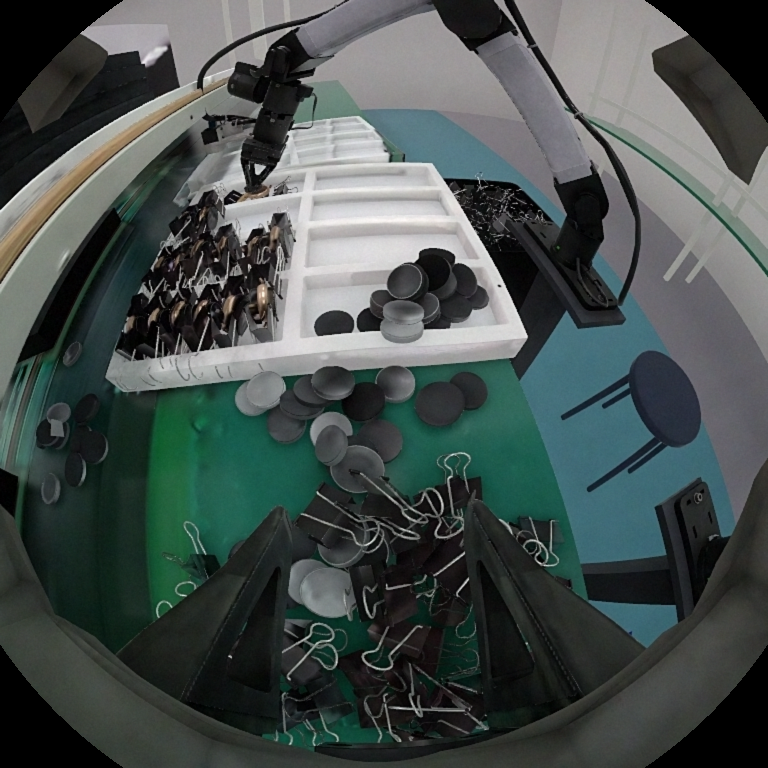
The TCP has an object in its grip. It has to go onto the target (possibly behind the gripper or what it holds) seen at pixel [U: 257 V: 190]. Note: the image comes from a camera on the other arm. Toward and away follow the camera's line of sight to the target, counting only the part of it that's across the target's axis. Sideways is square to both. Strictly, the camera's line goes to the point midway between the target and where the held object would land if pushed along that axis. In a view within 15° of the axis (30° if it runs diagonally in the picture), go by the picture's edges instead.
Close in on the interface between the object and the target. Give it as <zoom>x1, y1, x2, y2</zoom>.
<zoom>200, 150, 300, 250</zoom>
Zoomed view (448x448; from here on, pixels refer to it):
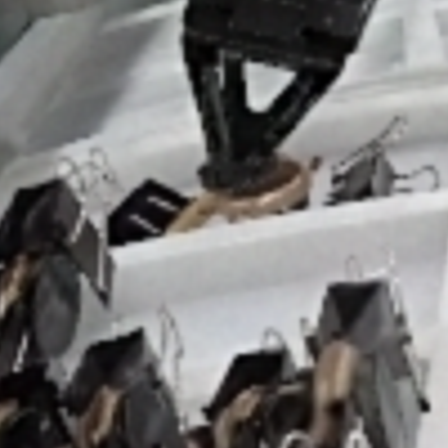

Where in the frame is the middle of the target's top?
(259, 179)

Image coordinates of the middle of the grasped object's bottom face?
(241, 174)

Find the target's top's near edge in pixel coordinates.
(264, 197)

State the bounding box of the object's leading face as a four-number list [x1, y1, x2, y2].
[201, 156, 281, 193]

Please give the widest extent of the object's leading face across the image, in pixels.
83 px

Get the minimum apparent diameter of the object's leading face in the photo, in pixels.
29 px

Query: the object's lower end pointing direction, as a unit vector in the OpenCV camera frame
[-0.02, 0.50, 0.87]

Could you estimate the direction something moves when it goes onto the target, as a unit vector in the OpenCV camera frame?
[-0.02, 0.50, 0.87]

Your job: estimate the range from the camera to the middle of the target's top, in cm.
62.5 cm

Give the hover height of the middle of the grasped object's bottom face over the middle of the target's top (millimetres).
2 mm

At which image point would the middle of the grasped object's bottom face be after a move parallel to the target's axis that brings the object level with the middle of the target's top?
(242, 178)

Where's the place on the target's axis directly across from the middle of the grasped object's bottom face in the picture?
(258, 175)

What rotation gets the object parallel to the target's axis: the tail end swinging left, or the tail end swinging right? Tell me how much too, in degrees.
0°

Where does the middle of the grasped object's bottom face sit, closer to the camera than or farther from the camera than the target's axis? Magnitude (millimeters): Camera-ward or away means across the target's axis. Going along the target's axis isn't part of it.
Unclear from this view: probably between 5 mm farther and 26 mm farther. A closer look or another angle would help.
